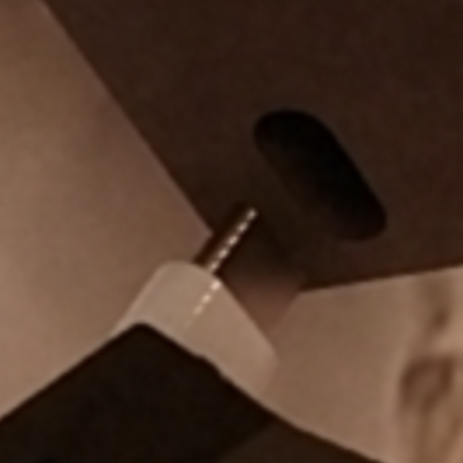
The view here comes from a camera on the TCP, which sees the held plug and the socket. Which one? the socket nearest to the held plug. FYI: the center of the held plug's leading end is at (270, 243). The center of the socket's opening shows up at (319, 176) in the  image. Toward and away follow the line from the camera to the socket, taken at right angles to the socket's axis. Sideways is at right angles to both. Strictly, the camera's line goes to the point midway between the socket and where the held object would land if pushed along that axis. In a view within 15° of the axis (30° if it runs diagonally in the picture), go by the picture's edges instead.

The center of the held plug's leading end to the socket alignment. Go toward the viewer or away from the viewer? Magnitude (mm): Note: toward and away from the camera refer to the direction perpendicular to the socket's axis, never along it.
Toward, 7.6 mm
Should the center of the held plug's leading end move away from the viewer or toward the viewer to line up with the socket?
Toward
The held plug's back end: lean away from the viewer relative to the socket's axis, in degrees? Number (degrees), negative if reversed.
5
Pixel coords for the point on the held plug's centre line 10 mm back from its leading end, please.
(199, 346)
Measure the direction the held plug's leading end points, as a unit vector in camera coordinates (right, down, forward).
[0.50, -0.62, 0.61]
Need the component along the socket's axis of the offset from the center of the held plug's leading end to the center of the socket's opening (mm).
1.4 mm
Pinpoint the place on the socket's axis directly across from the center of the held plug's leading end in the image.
(310, 190)
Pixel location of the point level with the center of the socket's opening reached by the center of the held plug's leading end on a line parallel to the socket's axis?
(278, 229)
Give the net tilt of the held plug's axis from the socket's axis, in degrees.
5 degrees
